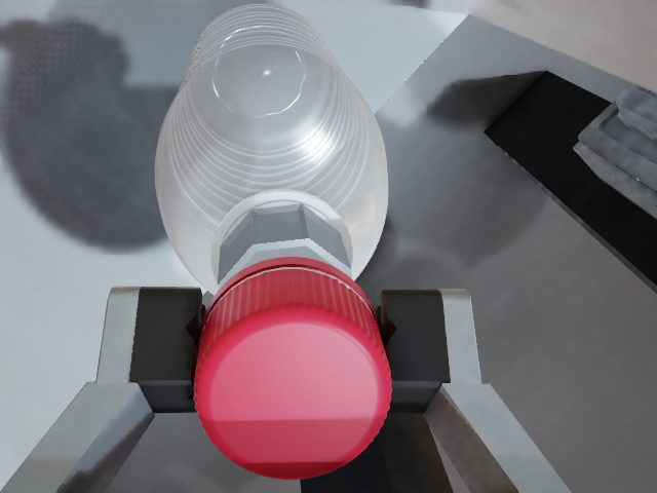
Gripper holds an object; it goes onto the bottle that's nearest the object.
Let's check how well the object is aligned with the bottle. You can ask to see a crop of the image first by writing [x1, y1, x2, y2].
[130, 150, 470, 490]
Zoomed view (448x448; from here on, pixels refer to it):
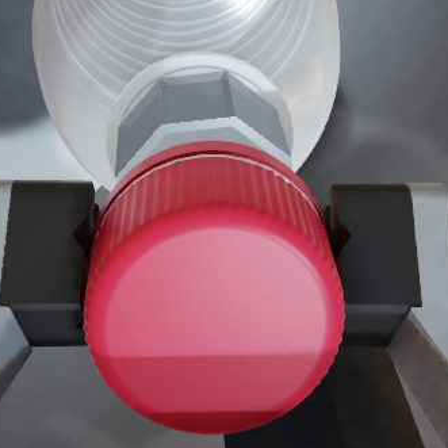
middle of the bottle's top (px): (207, 200)
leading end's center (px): (210, 249)
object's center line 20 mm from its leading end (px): (215, 323)
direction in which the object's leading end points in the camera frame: [-0.08, -0.31, 0.95]
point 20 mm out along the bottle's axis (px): (216, 278)
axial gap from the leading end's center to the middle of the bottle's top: 0.006 m
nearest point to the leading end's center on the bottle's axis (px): (210, 221)
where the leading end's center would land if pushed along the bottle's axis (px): (208, 227)
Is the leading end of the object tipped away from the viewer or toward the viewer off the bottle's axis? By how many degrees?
away, 6°
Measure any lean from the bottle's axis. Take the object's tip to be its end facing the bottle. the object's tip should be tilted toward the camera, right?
yes
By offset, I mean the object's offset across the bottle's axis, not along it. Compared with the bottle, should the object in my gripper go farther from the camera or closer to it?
It should go closer to the camera.
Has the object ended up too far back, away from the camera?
Yes
